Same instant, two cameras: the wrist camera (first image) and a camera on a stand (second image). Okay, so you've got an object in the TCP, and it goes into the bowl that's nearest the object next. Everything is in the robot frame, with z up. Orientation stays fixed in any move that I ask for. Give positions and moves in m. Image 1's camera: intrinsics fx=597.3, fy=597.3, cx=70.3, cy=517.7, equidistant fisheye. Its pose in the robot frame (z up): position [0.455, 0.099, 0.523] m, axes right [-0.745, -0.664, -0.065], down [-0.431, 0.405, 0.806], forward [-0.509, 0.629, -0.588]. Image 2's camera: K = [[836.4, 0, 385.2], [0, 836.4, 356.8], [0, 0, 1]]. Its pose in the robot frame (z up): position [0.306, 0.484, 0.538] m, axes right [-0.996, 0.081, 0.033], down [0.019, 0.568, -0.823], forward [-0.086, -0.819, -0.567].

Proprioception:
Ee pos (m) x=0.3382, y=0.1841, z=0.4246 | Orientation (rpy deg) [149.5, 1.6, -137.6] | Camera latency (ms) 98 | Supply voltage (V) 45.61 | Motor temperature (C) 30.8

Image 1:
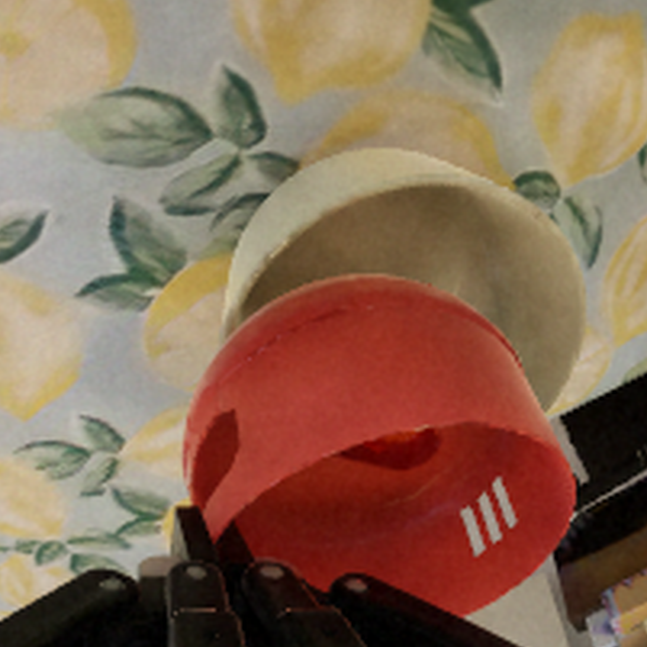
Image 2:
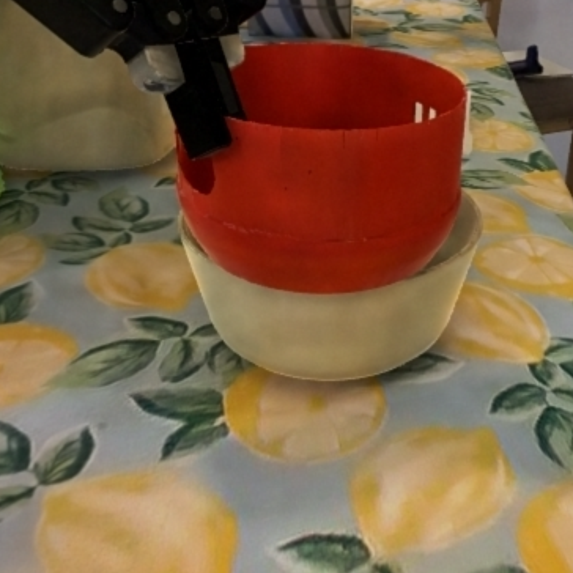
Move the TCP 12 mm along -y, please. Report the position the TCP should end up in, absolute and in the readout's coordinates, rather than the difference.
x=0.3382, y=0.1721, z=0.4246
